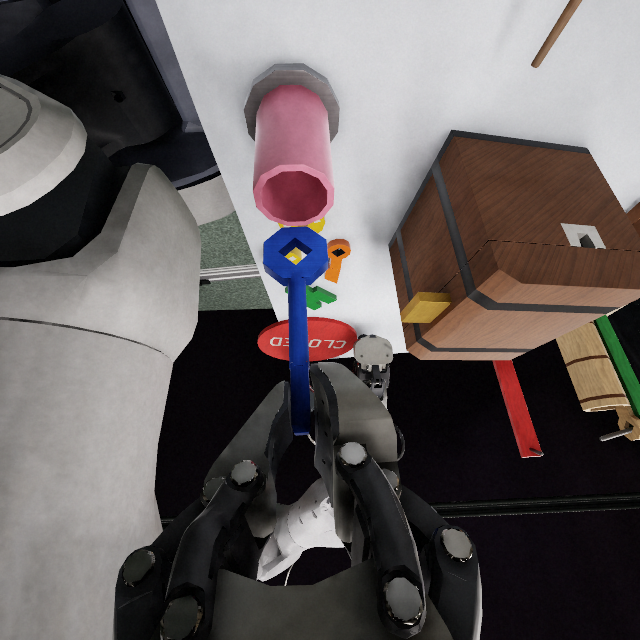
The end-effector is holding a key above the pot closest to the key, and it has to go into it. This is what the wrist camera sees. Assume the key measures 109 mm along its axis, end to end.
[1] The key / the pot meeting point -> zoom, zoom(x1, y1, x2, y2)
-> zoom(110, 90, 470, 450)
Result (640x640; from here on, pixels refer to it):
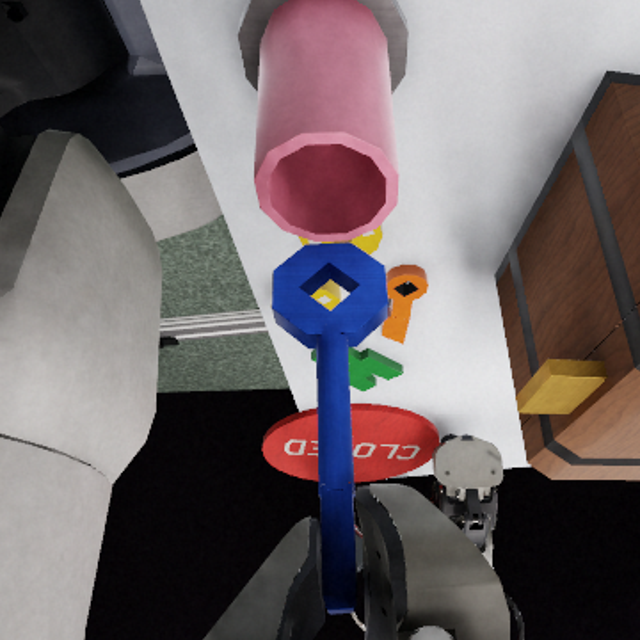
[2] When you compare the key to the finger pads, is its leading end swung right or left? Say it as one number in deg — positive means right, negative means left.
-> 0
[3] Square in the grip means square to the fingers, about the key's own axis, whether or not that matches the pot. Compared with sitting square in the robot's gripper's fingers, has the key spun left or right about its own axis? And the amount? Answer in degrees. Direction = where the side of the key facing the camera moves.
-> Right, 1 degree
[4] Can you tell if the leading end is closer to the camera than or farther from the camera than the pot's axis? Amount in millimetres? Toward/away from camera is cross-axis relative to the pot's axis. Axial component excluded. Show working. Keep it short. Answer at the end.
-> Leading end at (329, 251), pot at (327, 193)
Gap along the axis ≈ 20.9 mm
Pushed straight in, it lands at (327, 202)
Its miss has a component of 9.3 px farther from the camera
Scale that way ≈ 2.31 px/mm
Offset = 9.3 / 2.31 = 4.0 mm
=> Farther, 4.0 mm
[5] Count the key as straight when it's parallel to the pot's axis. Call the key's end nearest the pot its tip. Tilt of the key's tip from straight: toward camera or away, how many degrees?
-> Away, 2°
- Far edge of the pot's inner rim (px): (328, 235)
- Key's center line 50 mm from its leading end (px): (333, 389)
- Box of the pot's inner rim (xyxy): [266, 143, 386, 234]
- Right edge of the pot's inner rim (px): (387, 193)
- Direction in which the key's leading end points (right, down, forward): [-0.06, -0.88, 0.46]
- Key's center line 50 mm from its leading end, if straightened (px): (332, 392)
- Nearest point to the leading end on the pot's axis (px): (328, 242)
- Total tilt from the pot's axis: 2 degrees
